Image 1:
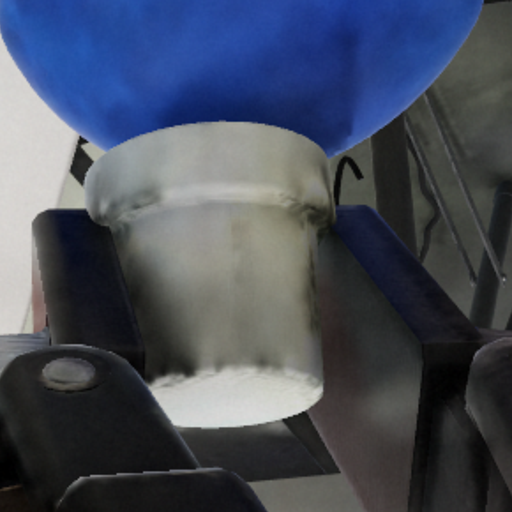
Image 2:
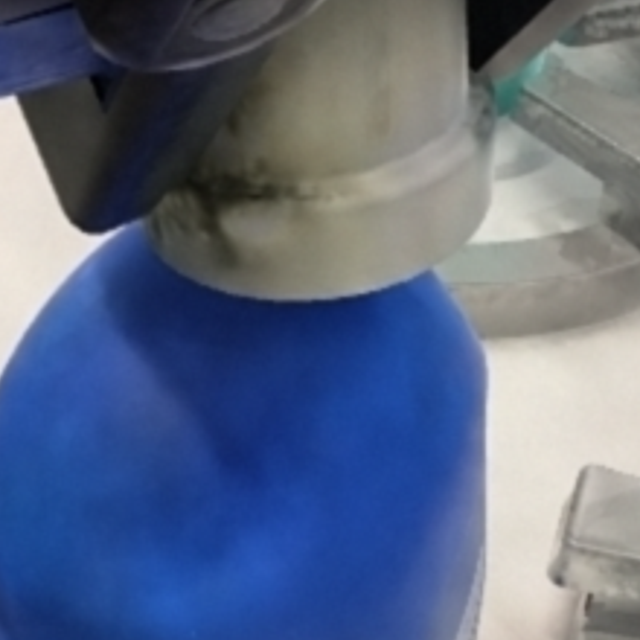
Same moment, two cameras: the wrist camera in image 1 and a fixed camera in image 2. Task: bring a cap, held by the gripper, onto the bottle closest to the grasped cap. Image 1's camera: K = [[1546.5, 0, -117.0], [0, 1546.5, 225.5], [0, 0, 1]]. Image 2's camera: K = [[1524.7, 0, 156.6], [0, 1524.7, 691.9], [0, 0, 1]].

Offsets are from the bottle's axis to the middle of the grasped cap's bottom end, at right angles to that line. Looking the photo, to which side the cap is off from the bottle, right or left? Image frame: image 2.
Right
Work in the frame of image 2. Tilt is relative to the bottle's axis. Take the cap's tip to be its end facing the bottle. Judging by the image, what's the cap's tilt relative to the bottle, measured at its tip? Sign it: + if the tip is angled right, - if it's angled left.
5.1°
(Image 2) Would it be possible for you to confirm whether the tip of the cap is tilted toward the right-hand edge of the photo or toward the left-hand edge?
It is tilted toward the right-hand edge.
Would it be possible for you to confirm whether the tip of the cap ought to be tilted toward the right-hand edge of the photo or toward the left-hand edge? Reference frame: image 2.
It ought to be tilted toward the left-hand edge.
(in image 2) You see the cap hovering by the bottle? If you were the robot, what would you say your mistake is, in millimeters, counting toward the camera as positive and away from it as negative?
-1.1 mm
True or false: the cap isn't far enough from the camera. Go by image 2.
False
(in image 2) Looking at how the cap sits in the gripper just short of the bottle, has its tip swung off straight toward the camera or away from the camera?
Its tip has swung 2.2° toward the camera.
